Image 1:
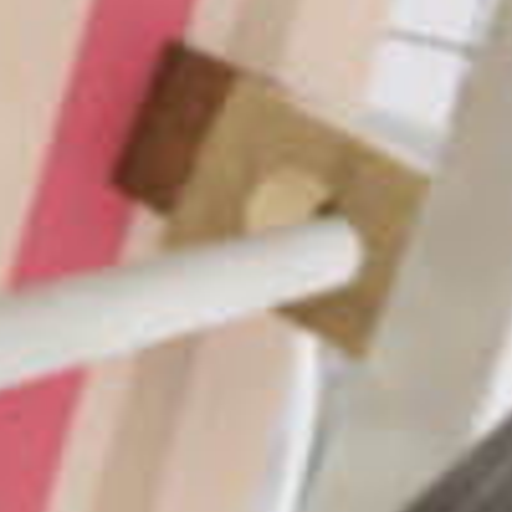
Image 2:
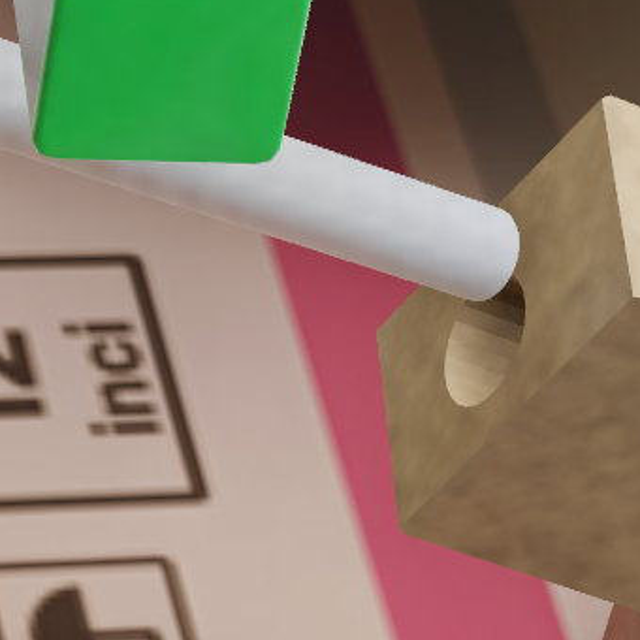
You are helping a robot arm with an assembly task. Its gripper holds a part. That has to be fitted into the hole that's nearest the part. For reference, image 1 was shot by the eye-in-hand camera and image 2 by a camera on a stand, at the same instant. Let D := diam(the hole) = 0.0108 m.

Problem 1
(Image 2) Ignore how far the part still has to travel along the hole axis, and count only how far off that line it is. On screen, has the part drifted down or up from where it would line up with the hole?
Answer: Up
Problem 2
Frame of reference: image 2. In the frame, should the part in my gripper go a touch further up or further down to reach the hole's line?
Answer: down
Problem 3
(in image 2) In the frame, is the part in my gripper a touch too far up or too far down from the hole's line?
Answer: up
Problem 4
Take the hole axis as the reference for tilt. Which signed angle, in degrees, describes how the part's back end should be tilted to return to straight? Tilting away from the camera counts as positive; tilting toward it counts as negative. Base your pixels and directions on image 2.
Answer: +13°
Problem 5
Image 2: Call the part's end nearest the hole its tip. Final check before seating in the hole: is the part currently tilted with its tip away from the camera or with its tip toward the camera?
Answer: It is tilted with its tip 13° away from the camera.
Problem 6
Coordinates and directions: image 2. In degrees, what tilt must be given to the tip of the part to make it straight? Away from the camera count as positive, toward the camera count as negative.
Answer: -13°
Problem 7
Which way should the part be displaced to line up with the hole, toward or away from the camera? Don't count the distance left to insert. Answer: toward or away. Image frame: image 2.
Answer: away
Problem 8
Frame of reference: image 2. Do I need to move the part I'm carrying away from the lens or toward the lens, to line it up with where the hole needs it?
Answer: I need to move it away from the lens.
